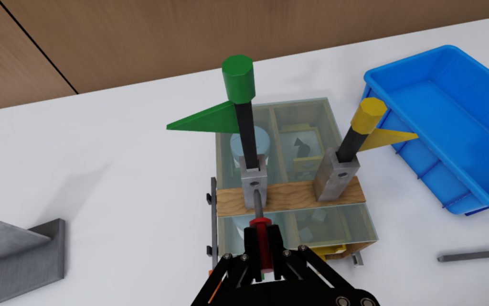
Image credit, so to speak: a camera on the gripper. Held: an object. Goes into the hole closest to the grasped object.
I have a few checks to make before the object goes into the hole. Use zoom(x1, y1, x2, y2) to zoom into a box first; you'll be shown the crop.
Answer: zoom(200, 160, 300, 260)
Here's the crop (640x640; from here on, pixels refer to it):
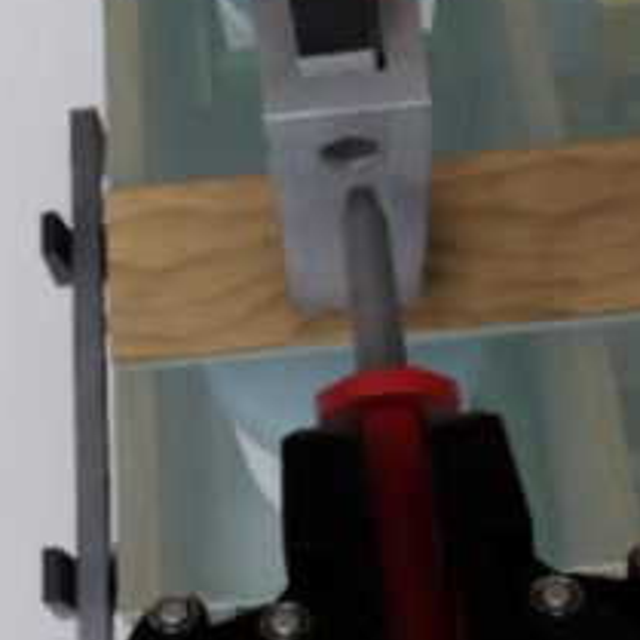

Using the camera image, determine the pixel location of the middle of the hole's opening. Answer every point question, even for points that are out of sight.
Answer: (349, 153)

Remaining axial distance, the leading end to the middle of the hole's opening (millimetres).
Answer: 3.3 mm

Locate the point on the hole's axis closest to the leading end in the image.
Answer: (352, 177)

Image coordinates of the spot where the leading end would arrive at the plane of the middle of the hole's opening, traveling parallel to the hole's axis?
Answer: (356, 166)

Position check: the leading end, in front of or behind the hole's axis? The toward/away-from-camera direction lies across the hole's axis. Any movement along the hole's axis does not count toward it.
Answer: behind

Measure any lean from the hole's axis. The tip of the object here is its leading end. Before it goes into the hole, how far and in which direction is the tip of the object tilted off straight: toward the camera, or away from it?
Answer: 7° away from the camera

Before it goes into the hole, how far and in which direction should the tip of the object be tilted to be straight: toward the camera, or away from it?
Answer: 7° toward the camera

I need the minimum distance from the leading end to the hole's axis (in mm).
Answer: 4.1
